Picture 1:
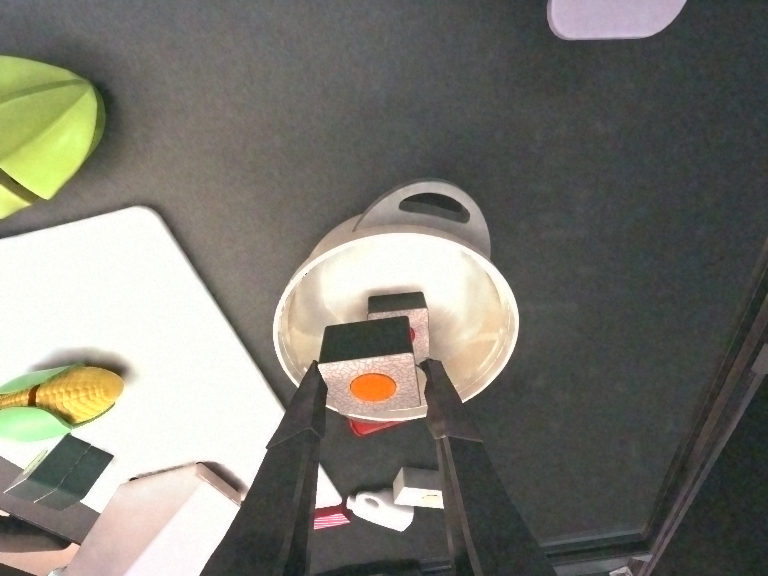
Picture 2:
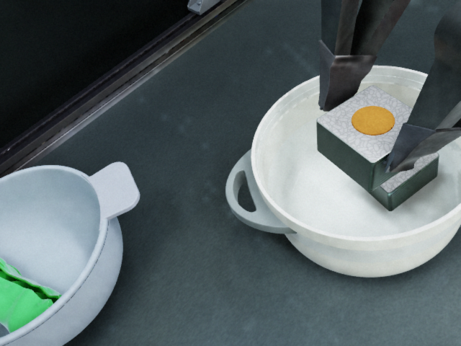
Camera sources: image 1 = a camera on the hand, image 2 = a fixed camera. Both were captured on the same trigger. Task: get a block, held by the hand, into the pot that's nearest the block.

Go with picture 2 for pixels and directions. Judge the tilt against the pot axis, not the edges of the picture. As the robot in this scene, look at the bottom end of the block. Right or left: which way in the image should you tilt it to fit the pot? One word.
right

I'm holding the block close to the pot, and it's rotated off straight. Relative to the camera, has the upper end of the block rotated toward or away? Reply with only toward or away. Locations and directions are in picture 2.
away

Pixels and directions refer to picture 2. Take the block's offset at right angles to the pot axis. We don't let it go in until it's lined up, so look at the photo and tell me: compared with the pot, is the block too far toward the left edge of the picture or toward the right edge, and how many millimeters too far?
Toward the right edge, 3.6 mm

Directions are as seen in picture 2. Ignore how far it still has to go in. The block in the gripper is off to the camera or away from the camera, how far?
To the camera, 11.2 mm.

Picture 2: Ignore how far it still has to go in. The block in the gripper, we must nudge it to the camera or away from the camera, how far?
Away from the camera, 11.2 mm.

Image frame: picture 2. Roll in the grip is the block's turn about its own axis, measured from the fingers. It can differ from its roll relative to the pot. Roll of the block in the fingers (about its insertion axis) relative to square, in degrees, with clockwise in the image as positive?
-8°

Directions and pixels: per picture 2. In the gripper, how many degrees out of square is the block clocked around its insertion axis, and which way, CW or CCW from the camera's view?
8° CCW

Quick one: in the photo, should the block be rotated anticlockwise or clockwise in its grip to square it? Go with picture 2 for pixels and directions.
It should be rotated clockwise in its grip.
